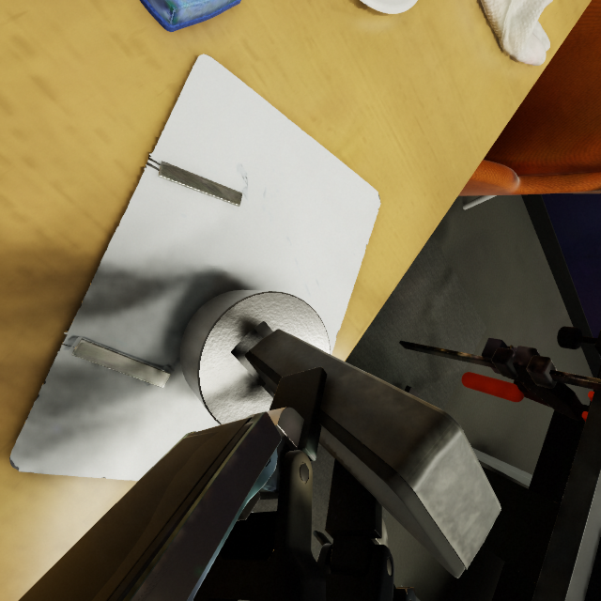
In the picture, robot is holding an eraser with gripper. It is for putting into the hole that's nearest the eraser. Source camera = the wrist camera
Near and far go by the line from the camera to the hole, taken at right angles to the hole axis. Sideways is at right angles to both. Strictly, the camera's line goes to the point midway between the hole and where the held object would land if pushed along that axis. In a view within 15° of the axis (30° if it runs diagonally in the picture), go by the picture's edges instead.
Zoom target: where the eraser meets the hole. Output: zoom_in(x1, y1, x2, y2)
zoom_in(170, 241, 530, 601)
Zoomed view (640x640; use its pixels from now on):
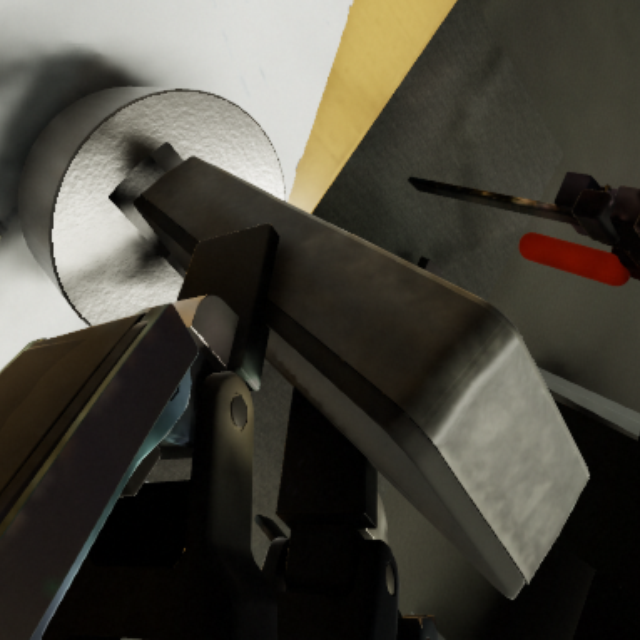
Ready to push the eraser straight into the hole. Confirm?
No. Tilt the eraser's back end 5° up in the image, pivoting on its leading end. Twist it 4° counterclockwise, as seen from its back end. Shift the eraser 4.8 mm closer to the camera. Then guide it straight in.
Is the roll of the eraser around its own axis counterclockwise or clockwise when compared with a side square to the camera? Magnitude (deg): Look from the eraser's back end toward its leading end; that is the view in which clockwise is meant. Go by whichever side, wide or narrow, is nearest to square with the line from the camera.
clockwise, 14°
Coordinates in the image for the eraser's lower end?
[195, 225]
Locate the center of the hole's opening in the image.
[182, 218]
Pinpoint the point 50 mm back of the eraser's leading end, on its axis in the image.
[264, 278]
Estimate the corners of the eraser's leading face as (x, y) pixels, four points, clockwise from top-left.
[131, 202], [188, 155], [251, 244], [201, 292]
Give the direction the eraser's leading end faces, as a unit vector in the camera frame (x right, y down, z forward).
[-0.46, -0.12, 0.88]
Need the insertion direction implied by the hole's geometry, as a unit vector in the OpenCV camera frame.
[-0.52, -0.04, 0.85]
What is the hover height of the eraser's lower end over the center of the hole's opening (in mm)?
2.0 mm
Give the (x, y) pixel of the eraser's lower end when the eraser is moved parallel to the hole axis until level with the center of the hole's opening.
[192, 223]
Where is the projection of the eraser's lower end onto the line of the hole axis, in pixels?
[185, 219]
